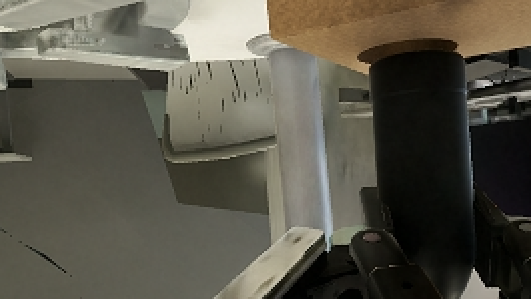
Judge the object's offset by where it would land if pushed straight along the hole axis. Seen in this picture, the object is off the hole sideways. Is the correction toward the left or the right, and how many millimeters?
Toward the left, 3 mm
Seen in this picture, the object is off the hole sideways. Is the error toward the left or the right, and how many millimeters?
Toward the right, 3 mm
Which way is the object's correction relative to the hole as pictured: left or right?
Left
